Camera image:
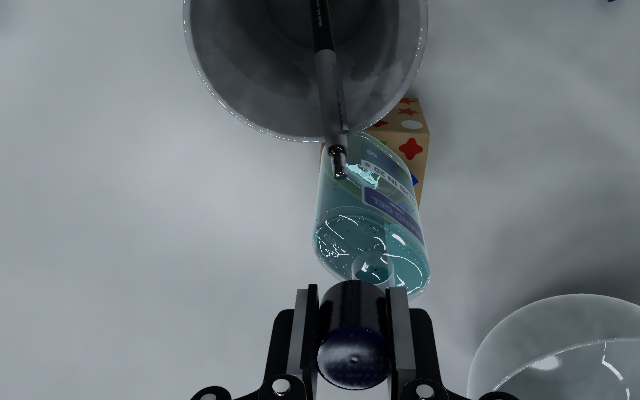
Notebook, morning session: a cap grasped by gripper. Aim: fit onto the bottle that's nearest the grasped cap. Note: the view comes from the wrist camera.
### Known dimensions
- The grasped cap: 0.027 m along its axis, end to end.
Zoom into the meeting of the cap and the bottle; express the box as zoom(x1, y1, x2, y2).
zoom(260, 190, 470, 400)
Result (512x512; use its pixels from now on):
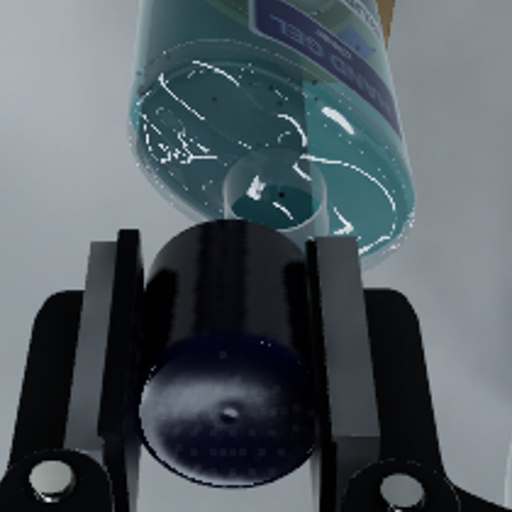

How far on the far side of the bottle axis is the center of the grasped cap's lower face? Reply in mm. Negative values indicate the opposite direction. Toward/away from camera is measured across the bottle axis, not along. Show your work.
Leading end at (231, 289), bottle at (273, 190)
Gap along the axis ≈ 19.1 mm
Pushed straight on, it lands at (231, 208)
Its miss has a component of 17.9 px away from the camera
Scale that way ≈ 5.38 px/mm
Offset = 17.9 / 5.38 = 3.3 mm
Answer: +3.3

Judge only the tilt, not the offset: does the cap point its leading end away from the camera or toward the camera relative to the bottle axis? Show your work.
If it were straight, the cap would be seen about 39° from end-on
It's seen about 35° from end-on
Its tail end leans 39 - 35 = 4° toward the camera, so its leading end points away from the camera
Answer: Away
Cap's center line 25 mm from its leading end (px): (229, 408)
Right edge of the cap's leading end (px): (316, 289)
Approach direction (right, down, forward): [0.05, -0.48, 0.88]
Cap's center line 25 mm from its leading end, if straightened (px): (231, 419)
